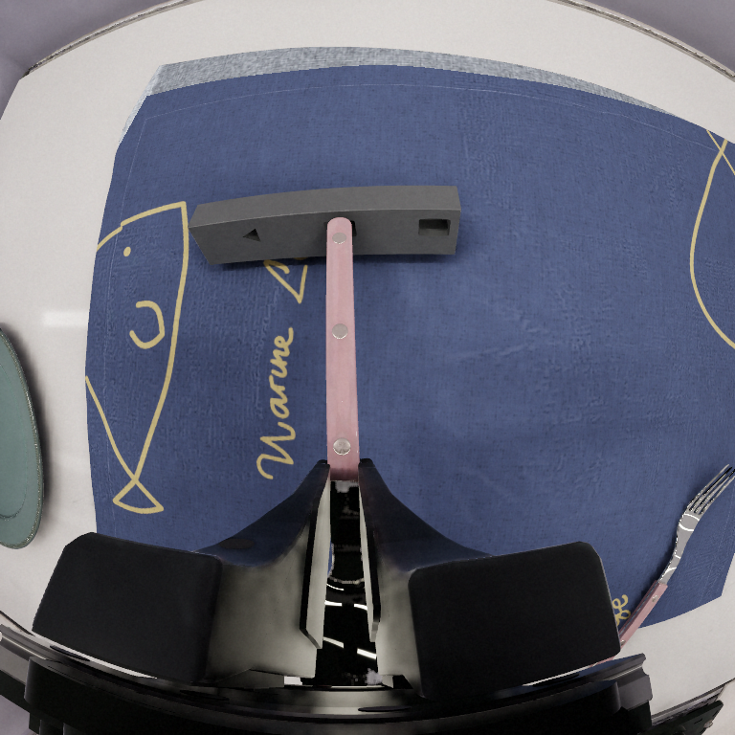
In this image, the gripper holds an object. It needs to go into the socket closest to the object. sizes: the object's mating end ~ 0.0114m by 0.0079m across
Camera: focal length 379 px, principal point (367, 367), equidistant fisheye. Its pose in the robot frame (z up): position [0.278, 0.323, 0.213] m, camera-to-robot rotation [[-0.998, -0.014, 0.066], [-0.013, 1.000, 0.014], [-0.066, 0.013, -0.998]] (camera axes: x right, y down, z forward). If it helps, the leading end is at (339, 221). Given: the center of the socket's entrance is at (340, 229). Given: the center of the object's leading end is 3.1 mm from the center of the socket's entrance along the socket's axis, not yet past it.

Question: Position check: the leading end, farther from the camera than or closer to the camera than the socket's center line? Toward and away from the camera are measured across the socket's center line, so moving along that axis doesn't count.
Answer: closer
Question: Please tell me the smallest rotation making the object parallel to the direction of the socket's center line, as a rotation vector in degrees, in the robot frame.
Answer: [8, 2, -4]
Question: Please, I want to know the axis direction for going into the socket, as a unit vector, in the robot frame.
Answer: [0.00, -0.89, -0.45]
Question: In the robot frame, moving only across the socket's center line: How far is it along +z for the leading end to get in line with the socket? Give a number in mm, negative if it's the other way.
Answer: -7
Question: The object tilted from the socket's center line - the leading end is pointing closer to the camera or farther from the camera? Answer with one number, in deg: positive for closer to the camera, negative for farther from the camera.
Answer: 7
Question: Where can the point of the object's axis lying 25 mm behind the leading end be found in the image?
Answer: (339, 264)
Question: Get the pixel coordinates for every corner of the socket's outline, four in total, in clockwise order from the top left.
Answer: (323, 221), (354, 219), (356, 237), (327, 238)
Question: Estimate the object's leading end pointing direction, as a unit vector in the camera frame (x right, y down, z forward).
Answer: [-0.04, -0.95, 0.31]
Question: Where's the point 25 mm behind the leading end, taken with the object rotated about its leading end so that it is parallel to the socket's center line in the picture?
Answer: (334, 259)
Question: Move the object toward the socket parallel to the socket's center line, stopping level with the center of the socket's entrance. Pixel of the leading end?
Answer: (340, 217)
